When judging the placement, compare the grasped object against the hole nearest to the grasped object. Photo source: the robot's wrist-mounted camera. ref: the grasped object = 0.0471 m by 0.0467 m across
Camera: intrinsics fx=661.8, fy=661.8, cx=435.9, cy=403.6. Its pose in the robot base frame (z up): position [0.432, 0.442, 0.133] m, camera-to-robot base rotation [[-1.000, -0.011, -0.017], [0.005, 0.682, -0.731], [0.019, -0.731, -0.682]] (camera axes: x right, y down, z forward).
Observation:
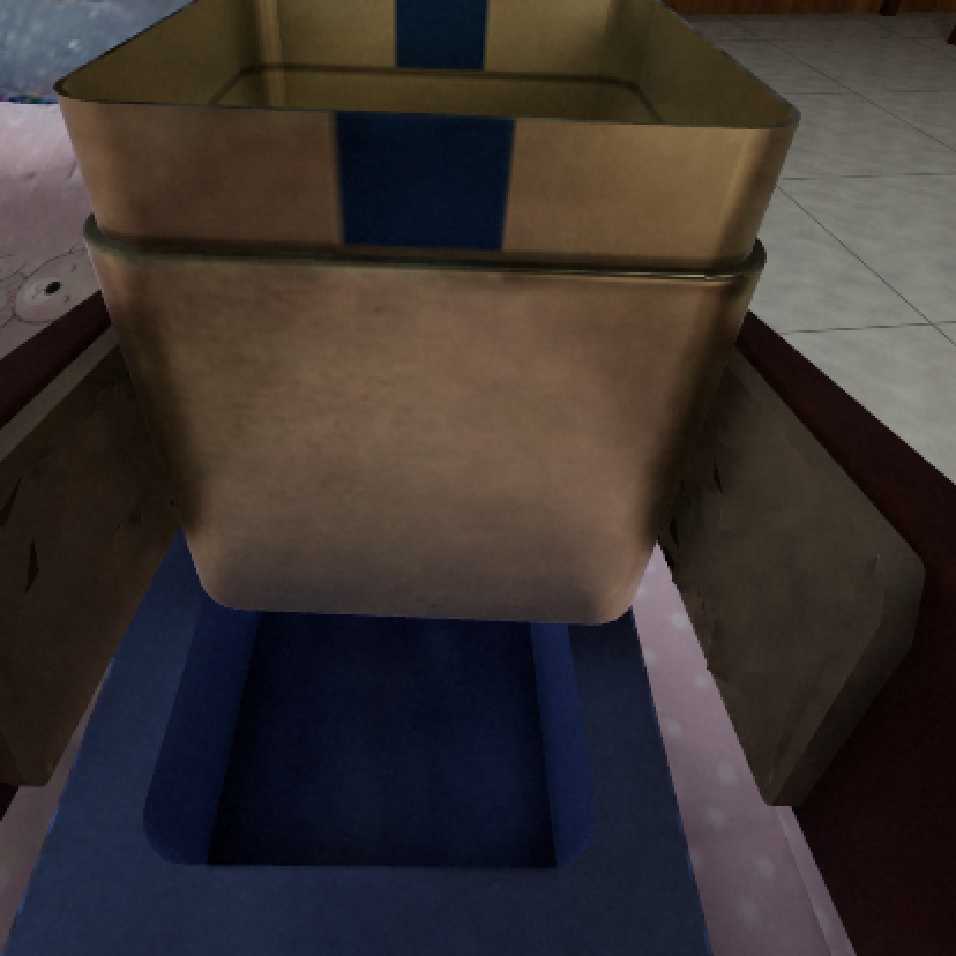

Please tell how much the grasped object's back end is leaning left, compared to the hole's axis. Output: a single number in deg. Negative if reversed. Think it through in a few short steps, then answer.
Leading end at (425, 458)
30 mm back along its center line: (430, 246)
If it were straight, that would be at (427, 253)
The difference has a component of 4.1 px right
At about 10.03 px/mm, that's 4.1 / 10.03 = 0.4 mm
Its back end leans asin(0.4 / 30) = 1° that way, so its leading end points left
=> -1

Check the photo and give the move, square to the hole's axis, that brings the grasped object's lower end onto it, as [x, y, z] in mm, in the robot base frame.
[5.3, 16.6, 0.0]

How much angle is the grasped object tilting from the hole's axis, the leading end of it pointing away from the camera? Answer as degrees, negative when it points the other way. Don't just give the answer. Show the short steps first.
If it were straight, the grasped object would be seen about 42° from end-on
It's seen about 45° from end-on
Its back end leans 45 - 42 = 3° away from the camera, so its leading end points towards the camera
=> -3

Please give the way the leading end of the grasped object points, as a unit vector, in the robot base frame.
[0.01, 0.05, -1.00]

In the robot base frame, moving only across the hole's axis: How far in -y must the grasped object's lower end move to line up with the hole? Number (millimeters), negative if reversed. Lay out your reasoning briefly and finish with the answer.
Move right ≈ -6.2 mm, along [-1.00, -0.05, 0.00]
Move away from the camera ≈ -16.3 mm, along [0.05, -1.00, 0.00]
y: -6.2 × -0.05 + -16.3 × -1.0 = 16.6 mm
=> -16.6

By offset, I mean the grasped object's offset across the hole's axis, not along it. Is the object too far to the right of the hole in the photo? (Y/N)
Y

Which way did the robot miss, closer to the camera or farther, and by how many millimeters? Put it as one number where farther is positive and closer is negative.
+16.3 mm

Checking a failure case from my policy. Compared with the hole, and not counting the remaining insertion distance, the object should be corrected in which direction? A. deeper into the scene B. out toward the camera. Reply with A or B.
B

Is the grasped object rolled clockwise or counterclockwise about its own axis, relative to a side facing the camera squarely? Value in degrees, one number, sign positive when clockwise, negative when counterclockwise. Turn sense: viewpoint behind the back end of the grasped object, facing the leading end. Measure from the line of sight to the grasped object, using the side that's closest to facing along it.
1

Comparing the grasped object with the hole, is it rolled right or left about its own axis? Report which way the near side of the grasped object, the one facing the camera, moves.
Left

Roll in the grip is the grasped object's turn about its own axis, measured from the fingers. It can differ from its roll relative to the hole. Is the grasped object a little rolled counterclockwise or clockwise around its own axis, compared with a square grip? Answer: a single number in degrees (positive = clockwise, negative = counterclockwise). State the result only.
1

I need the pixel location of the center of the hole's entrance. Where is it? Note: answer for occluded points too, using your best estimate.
(381, 642)

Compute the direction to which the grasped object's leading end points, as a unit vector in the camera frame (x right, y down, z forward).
[-0.03, 0.76, 0.65]

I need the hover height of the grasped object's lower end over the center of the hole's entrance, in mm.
16.9

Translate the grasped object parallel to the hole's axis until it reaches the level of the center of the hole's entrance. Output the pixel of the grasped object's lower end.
(424, 536)
